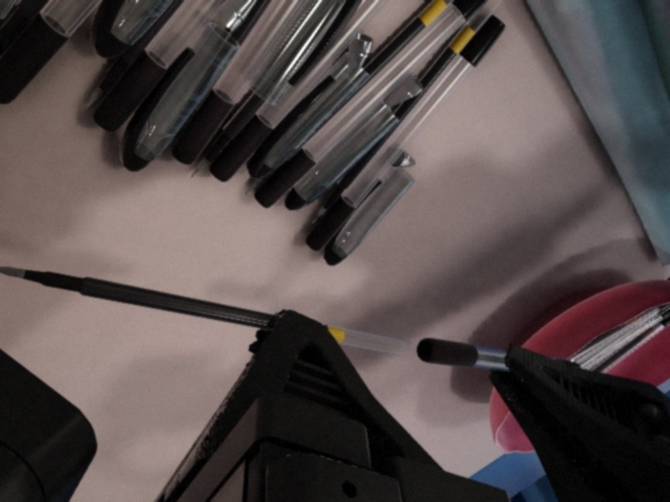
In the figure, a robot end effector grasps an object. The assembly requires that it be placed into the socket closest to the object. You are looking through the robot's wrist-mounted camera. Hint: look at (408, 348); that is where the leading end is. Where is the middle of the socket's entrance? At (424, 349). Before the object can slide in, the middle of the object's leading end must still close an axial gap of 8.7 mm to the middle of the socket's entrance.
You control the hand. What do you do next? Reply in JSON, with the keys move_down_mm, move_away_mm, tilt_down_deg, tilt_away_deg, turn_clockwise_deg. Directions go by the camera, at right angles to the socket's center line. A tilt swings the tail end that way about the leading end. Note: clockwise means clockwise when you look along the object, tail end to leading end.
{"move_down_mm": -0.7, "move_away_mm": -0.3, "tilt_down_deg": 1, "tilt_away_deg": -5, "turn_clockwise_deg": 0}
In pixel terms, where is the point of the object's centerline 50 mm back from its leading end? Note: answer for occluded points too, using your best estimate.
(292, 326)
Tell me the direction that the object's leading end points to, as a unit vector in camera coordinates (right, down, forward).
[0.81, 0.24, 0.54]
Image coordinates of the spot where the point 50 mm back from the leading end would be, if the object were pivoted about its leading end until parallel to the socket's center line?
(299, 330)
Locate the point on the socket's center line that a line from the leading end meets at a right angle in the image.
(409, 347)
